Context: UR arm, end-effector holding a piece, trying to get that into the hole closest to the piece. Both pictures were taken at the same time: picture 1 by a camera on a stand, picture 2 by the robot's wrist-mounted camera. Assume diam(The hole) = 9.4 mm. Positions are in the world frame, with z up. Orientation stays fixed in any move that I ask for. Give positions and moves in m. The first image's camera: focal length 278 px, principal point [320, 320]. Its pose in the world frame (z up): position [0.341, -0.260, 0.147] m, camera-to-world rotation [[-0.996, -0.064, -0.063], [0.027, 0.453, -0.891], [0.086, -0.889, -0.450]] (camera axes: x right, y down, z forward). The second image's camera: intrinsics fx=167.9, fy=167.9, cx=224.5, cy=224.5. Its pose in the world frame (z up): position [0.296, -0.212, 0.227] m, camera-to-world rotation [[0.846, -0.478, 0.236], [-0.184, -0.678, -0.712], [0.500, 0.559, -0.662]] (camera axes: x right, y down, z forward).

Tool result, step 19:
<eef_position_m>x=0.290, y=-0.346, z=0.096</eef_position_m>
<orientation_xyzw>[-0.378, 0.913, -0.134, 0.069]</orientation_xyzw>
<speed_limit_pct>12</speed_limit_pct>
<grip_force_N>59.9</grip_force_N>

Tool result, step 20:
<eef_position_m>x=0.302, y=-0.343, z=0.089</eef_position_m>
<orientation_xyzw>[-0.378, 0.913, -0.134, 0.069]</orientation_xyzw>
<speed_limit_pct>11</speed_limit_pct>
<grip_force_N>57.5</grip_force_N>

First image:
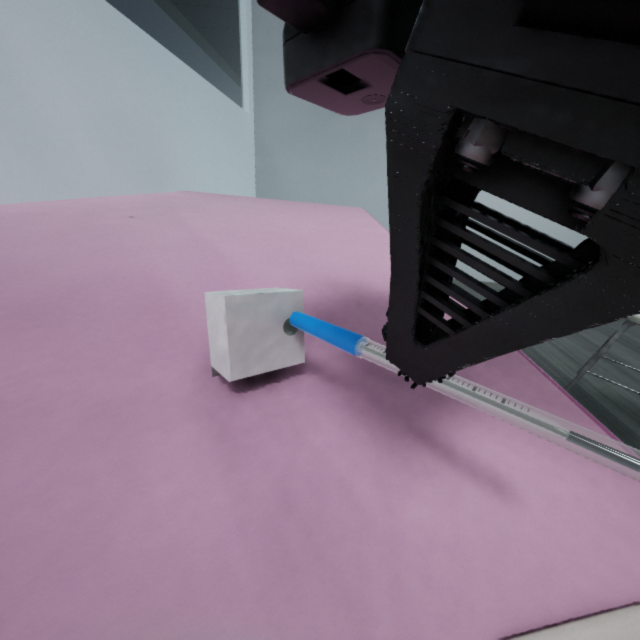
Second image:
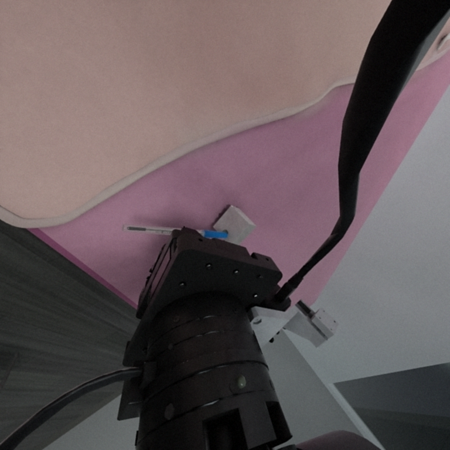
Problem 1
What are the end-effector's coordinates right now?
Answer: x=0.302, y=-0.343, z=0.089
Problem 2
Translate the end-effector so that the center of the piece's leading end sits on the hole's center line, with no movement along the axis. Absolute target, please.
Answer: x=0.302, y=-0.341, z=0.085
